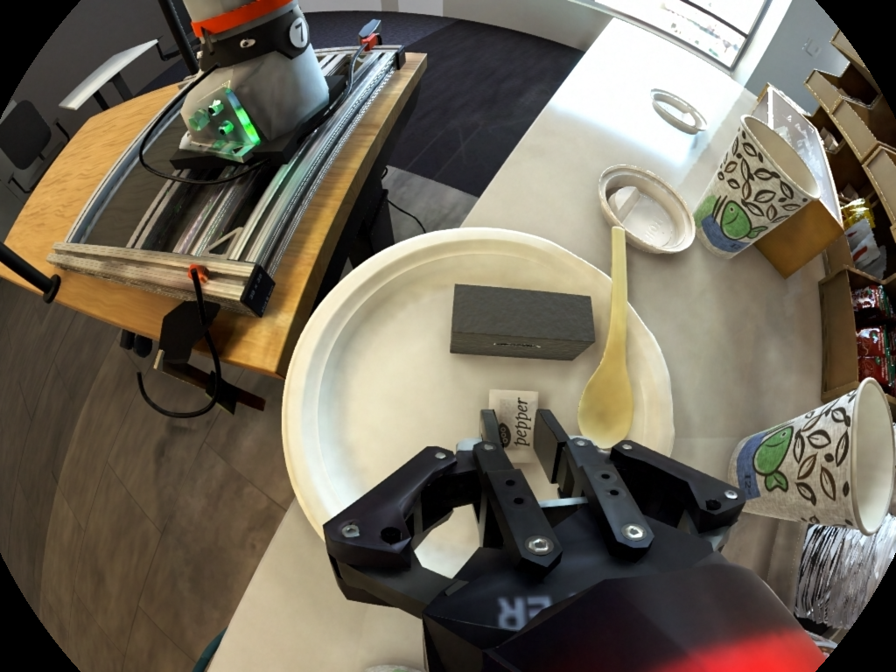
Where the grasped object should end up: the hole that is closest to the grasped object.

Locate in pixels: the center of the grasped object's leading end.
[514, 390]
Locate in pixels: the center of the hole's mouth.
[514, 344]
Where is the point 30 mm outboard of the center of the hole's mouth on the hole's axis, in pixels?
[513, 400]
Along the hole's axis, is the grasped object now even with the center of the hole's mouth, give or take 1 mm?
No
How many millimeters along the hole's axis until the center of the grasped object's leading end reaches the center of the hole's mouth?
23.6 mm
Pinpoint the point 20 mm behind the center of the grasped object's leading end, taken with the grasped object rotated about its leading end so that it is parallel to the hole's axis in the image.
[513, 428]
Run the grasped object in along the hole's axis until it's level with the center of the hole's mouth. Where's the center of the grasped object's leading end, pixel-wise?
[514, 348]
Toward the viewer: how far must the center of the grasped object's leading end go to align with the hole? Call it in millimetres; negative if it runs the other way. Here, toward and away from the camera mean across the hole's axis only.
6.4
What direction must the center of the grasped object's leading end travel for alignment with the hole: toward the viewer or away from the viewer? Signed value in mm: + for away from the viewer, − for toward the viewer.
-6.4
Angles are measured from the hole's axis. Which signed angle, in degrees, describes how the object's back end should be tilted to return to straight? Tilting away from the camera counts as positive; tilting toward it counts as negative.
-2.9°
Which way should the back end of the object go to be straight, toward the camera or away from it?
Toward the camera, by 2.9°.
